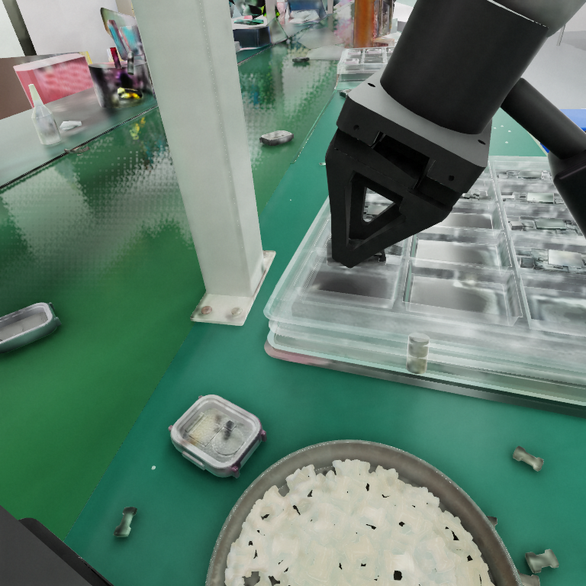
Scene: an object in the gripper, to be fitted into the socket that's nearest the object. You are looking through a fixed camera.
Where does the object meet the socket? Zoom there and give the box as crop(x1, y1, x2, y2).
crop(280, 170, 480, 370)
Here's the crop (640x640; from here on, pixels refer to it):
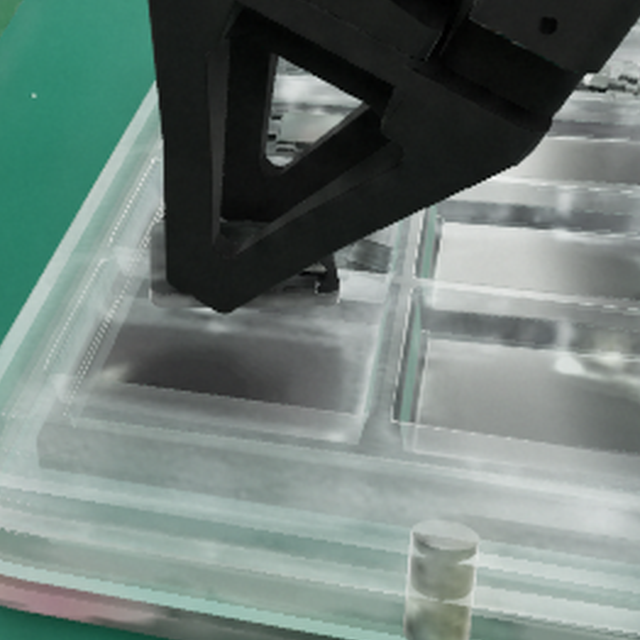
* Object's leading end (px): (240, 269)
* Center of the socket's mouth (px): (224, 329)
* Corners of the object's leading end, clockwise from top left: (149, 234), (325, 232), (341, 307), (149, 308)
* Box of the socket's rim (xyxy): [46, 256, 392, 416]
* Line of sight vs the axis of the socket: 55°
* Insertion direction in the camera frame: [0.07, 0.79, 0.61]
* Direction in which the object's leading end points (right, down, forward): [0.05, 0.79, 0.61]
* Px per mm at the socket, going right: 4.8
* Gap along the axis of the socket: 9 mm
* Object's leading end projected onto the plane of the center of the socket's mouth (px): (239, 306)
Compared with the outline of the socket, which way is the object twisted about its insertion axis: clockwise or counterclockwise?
It's twisted counterclockwise.
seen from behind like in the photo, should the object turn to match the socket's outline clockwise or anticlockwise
clockwise
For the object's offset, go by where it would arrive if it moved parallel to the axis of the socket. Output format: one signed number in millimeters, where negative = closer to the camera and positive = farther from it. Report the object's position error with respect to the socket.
8
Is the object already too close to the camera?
No
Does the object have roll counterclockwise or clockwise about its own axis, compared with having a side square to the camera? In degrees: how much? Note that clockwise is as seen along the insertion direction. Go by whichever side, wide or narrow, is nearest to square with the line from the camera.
Counterclockwise, 5°
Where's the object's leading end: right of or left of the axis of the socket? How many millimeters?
Right, 3 mm
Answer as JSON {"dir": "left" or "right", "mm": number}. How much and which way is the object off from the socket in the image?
{"dir": "right", "mm": 3}
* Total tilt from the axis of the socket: 1°
